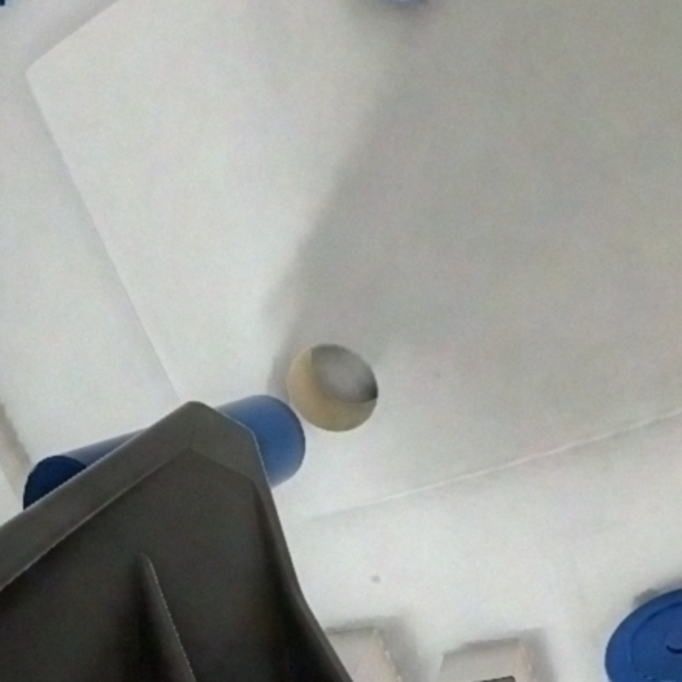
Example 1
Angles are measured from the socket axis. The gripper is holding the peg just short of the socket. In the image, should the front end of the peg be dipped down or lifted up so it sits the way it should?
up
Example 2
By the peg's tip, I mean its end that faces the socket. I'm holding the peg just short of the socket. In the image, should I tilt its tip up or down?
Up
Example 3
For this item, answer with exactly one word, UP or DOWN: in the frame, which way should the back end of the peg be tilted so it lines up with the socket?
DOWN
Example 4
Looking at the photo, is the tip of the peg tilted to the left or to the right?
To the right.
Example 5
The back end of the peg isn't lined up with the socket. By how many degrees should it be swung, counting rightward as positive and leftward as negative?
+7°
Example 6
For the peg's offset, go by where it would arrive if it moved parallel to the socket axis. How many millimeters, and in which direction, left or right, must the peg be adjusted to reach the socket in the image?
8.1 mm, right
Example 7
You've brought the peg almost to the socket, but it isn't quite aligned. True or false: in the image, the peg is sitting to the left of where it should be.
True
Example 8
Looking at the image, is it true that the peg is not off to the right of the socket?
Yes
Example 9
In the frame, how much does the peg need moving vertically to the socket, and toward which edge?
6.0 mm, toward the top edge
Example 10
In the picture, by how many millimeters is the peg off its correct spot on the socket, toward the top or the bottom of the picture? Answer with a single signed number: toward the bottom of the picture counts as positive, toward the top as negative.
+6.0 mm
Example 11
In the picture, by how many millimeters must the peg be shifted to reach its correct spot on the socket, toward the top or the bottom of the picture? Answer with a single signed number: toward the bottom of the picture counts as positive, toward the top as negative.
-6.0 mm
